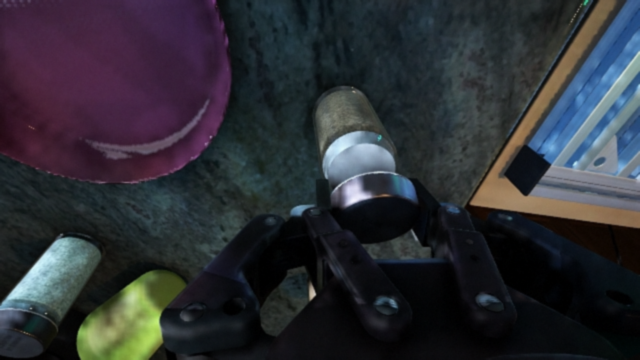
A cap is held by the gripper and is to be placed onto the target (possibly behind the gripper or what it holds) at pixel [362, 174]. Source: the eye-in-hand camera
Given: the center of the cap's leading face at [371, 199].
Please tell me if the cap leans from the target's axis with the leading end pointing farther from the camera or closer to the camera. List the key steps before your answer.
If it were straight, the cap would be seen about 42° from end-on
It's seen about 55° from end-on
Its rear end leans 55 - 42 = 13° farther from the camera, so its leading end points closer to the camera
So: Closer
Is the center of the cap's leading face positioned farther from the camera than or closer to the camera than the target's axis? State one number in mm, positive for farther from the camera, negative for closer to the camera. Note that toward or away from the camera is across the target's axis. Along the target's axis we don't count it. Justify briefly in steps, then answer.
Leading end at [371, 199], target at [362, 174]
Gap along the axis ≈ 11.3 mm
Pushed straight on, it lands at [366, 186]
Its miss has a component of 12.6 px farther from the camera
Scale that way ≈ 1.45 px/mm
Offset = 12.6 / 1.45 = 8.7 mm
So: 8.7
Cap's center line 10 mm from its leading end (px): [374, 215]
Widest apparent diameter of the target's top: 75 px
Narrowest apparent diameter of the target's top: 60 px
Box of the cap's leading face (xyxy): [328, 170, 414, 222]
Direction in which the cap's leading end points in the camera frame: [-0.07, -0.76, 0.65]
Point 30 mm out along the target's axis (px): [374, 212]
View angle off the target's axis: 37°
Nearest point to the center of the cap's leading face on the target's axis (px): [366, 187]
